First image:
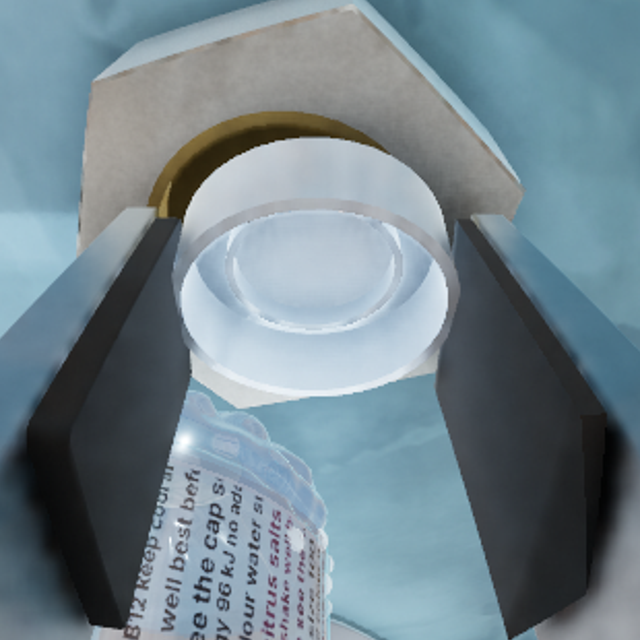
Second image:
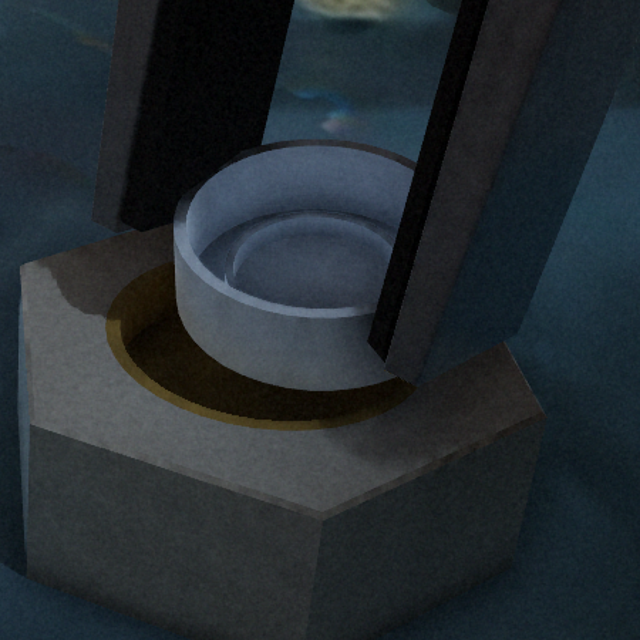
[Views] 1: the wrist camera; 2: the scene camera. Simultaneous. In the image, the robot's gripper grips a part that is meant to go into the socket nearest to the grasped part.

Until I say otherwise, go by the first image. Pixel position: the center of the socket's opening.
[284, 246]
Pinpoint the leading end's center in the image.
[313, 245]
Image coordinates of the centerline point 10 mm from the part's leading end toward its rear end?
[314, 301]
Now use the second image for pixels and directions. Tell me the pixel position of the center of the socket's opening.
[266, 332]
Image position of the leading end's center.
[315, 299]
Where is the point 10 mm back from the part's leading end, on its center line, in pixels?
[317, 235]
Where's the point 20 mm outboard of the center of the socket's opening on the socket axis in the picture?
[283, 191]
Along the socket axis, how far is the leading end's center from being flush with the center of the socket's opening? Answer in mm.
5.2 mm
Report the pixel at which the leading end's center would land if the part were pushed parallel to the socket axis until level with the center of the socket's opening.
[310, 334]
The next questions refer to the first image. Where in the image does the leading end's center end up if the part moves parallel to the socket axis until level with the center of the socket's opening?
[314, 225]
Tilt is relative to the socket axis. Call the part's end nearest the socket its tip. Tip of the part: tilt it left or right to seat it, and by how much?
Right by 2°
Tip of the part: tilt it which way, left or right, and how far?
2° to the right
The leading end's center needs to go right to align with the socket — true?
No
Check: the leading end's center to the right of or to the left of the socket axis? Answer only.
Right
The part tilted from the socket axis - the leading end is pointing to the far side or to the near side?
Near side
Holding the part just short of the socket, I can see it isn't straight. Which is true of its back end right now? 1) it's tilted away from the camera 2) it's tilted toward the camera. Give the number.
1
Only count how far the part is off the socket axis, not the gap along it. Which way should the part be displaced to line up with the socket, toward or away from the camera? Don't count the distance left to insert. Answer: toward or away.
away
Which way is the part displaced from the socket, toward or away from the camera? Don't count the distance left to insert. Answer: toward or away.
toward
